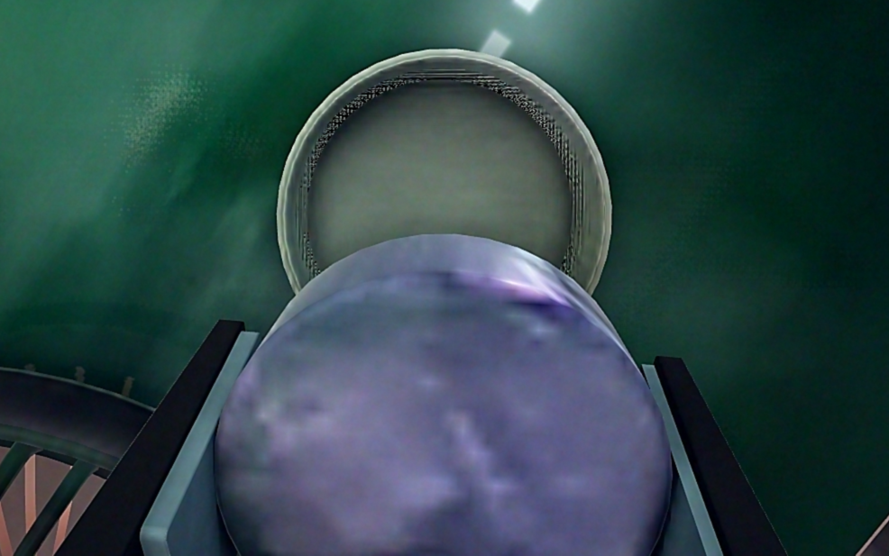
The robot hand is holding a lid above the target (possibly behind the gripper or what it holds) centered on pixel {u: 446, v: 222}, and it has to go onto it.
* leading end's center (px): (442, 416)
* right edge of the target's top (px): (613, 222)
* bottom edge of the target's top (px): (445, 385)
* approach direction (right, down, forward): [-0.04, -0.14, 0.99]
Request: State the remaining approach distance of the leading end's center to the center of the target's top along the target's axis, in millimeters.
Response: Unclear from nearly end-on: probably 5 to 17 mm. A side view would help.
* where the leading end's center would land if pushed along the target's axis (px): (439, 395)
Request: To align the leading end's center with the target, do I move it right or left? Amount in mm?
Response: right, 1.1 mm
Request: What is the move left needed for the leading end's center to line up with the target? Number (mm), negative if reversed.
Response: -1.1
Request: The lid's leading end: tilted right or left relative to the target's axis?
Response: right
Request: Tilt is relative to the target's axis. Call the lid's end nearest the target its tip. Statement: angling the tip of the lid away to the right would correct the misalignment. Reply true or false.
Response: false
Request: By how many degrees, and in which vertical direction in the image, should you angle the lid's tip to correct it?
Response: 10° down
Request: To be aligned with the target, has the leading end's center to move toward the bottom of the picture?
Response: no
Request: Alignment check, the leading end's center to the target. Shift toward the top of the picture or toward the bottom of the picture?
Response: up
